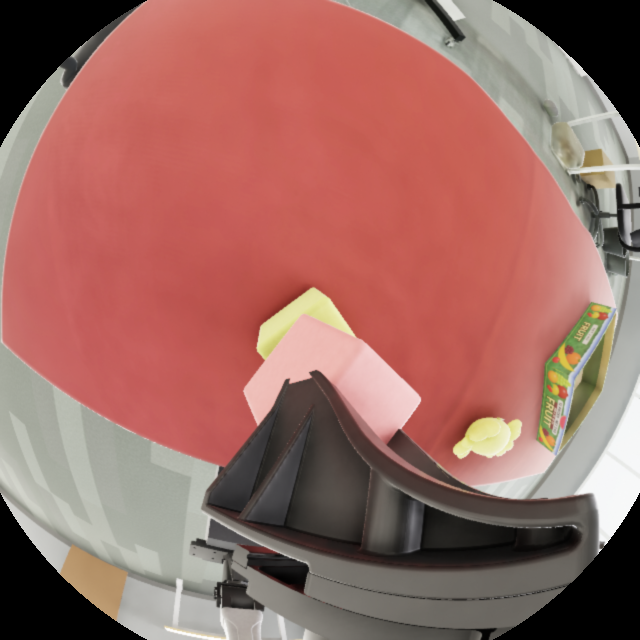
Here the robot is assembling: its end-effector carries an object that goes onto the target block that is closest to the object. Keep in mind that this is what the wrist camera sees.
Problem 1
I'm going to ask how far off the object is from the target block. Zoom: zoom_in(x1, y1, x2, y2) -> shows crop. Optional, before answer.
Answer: zoom_in(160, 190, 410, 440)
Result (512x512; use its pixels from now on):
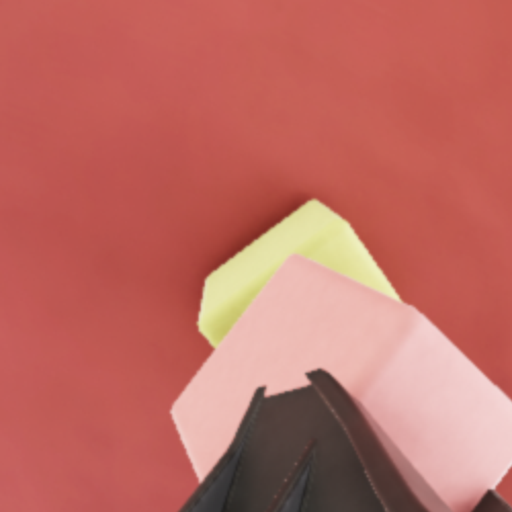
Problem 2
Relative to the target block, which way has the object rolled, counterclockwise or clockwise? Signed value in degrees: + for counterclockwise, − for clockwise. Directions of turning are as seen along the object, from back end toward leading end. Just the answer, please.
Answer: +12
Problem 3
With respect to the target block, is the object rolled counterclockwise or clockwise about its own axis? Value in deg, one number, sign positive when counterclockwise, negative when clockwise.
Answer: +12
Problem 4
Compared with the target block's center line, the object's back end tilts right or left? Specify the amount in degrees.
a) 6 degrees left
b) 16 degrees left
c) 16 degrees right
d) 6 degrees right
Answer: c
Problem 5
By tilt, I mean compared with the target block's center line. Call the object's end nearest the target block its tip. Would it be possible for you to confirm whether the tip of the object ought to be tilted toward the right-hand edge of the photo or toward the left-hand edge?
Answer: It ought to be tilted toward the right-hand edge.
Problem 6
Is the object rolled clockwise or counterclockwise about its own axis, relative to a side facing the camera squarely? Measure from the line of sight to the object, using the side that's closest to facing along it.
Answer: Counterclockwise
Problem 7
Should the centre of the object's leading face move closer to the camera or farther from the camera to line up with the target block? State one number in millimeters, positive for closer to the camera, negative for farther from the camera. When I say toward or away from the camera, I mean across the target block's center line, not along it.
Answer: +4.2
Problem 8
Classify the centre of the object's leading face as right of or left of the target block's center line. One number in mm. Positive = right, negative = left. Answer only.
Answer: -11.3
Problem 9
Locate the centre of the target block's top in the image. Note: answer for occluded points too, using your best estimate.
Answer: (323, 342)
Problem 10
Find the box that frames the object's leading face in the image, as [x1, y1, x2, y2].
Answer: [167, 249, 410, 484]
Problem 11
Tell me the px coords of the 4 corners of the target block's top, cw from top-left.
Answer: (197, 327), (344, 219), (436, 353), (305, 447)
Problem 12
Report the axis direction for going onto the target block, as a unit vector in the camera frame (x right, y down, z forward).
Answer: [-0.18, -0.24, 0.95]
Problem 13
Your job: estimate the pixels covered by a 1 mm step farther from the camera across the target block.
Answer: 2.7
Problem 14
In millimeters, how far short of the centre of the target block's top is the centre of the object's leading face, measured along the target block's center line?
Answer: 12.3 mm
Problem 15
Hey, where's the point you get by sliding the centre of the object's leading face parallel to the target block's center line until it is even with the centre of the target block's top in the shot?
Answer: (295, 364)
